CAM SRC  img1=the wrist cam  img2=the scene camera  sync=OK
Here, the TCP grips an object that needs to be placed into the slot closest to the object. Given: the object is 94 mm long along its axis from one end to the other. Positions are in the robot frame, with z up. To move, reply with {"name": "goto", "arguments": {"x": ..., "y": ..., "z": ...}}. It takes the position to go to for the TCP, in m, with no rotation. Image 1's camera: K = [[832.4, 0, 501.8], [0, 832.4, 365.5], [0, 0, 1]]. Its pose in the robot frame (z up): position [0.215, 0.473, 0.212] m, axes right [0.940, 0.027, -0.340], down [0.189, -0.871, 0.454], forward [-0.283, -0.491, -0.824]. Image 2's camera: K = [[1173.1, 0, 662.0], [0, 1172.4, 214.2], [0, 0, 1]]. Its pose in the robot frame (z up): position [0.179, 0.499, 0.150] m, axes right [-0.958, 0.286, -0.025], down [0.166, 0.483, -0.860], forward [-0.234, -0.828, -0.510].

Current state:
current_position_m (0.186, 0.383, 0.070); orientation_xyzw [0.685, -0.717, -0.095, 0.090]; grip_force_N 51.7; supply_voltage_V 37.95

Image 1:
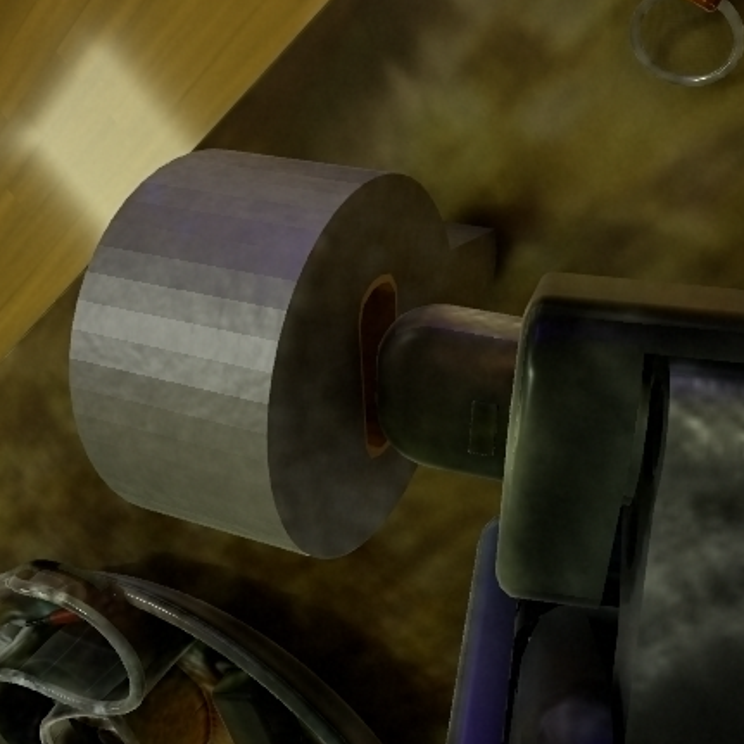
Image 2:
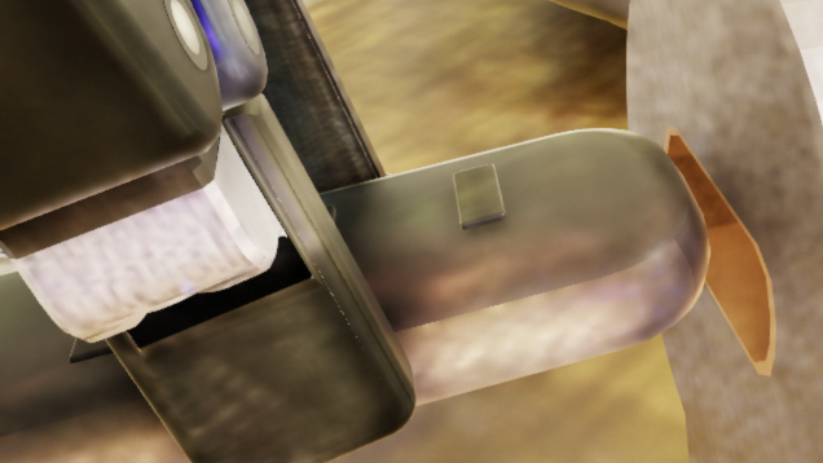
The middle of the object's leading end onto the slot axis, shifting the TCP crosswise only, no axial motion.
{"name": "goto", "arguments": {"x": 0.186, "y": 0.380, "z": 0.063}}

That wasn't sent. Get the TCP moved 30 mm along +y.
{"name": "goto", "arguments": {"x": 0.186, "y": 0.413, "z": 0.070}}
